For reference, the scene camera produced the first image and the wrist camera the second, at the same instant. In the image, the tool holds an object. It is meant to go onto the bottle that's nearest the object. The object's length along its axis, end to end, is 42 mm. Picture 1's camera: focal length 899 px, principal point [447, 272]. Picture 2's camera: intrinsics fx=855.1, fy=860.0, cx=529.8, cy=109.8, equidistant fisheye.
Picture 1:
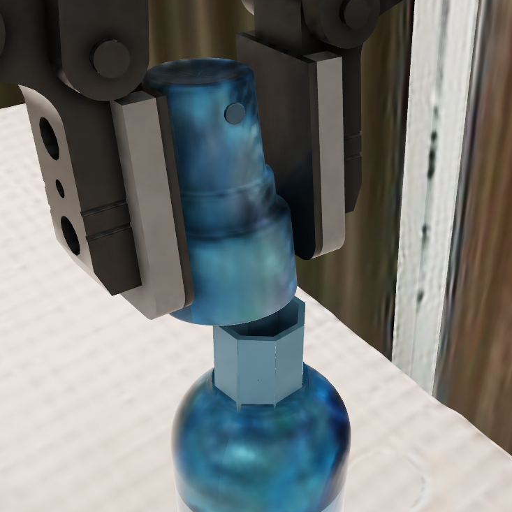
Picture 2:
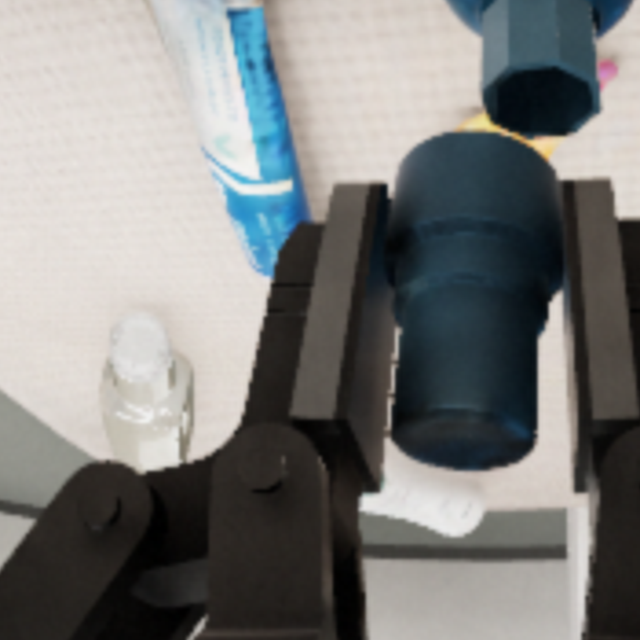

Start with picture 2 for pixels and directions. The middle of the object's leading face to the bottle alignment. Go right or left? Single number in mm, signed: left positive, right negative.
-9.5
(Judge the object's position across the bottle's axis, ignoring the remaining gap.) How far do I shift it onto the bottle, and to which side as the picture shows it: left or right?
9.5 mm to the right
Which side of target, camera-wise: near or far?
Far.
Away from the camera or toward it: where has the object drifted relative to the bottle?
Away from it
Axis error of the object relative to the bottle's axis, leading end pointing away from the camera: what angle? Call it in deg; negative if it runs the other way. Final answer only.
7.4
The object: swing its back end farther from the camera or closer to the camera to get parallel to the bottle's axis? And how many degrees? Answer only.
farther, 7.4°
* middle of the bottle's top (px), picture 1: [259, 311]
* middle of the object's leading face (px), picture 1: [228, 293]
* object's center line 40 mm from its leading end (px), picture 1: [206, 80]
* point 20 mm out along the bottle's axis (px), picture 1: [258, 227]
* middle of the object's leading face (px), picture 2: [478, 185]
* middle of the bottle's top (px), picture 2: [542, 102]
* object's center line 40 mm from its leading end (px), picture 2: [472, 434]
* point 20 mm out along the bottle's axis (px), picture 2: [545, 213]
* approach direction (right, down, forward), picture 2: [-0.01, -0.76, 0.64]
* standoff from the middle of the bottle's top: 11.7 mm
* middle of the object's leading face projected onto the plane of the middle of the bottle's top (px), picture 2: [480, 124]
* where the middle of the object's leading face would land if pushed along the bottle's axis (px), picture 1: [230, 342]
